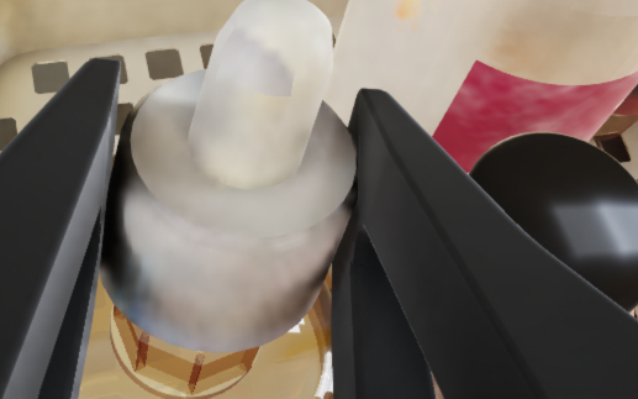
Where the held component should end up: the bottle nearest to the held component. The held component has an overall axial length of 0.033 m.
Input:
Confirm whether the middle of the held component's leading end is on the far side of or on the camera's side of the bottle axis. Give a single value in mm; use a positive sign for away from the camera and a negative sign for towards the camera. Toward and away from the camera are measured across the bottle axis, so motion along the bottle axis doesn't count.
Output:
-1.5
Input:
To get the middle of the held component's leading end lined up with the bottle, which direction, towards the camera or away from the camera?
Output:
Away
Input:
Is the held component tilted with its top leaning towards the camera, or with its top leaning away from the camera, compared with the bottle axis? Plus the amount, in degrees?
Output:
Away, 15 degrees
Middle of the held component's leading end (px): (212,251)
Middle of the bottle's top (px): (200,281)
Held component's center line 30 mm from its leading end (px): (256,45)
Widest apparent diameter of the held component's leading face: 230 px
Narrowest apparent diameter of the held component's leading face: 185 px
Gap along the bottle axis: 13.6 mm
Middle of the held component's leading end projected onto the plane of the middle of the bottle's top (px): (201,294)
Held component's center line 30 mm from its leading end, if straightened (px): (247,116)
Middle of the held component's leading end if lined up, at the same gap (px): (211,237)
